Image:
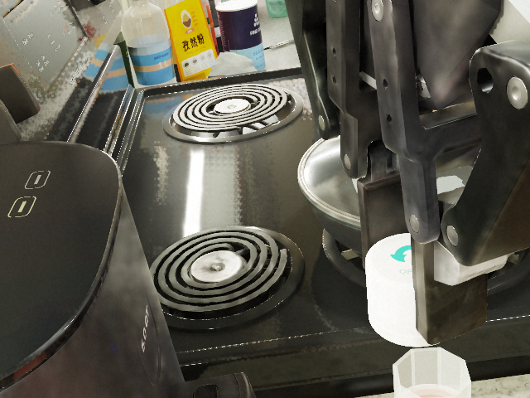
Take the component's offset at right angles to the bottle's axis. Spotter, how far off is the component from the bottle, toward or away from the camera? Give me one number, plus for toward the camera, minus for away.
-12 mm

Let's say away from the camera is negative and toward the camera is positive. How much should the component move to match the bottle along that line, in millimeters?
+12 mm

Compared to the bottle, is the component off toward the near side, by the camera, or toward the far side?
Toward the far side, 12 mm.

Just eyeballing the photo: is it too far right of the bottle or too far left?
It's too far left.

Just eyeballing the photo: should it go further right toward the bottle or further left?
It should go further right.

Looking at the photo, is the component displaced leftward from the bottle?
Yes
